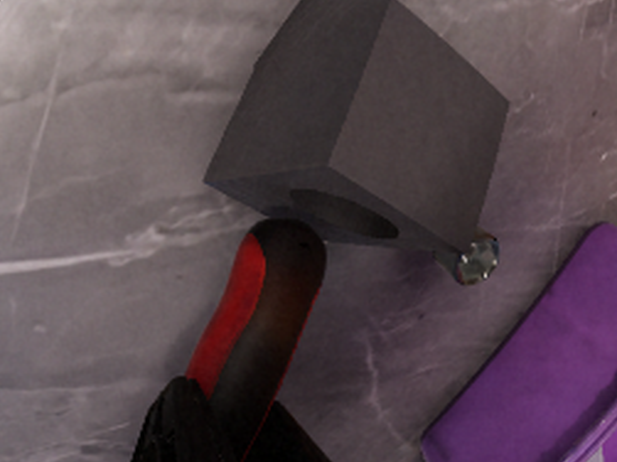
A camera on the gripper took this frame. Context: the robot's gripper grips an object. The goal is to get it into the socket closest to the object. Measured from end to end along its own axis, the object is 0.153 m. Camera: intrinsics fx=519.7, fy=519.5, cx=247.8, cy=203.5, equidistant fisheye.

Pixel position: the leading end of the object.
[297, 223]

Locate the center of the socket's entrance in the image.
[343, 215]

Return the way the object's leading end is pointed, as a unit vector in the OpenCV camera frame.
[0.38, -0.89, 0.25]

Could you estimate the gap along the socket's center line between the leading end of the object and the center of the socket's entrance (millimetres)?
4.0 mm

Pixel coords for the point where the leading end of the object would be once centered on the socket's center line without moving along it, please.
[337, 232]

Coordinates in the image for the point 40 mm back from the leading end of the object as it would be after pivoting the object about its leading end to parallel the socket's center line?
[226, 390]

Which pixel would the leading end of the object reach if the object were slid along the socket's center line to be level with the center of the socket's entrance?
[303, 207]

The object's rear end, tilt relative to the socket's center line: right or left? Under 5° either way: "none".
none

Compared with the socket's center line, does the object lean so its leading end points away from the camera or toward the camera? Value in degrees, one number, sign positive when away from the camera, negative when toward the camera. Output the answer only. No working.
3

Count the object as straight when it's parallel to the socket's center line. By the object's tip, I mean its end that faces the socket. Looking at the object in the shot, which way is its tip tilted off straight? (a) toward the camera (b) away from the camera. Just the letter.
b

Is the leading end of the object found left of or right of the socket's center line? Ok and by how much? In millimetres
left, 8.7 mm

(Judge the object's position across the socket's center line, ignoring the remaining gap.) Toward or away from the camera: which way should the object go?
Toward the camera

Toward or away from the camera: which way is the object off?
Away from the camera

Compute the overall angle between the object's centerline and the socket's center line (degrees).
3°
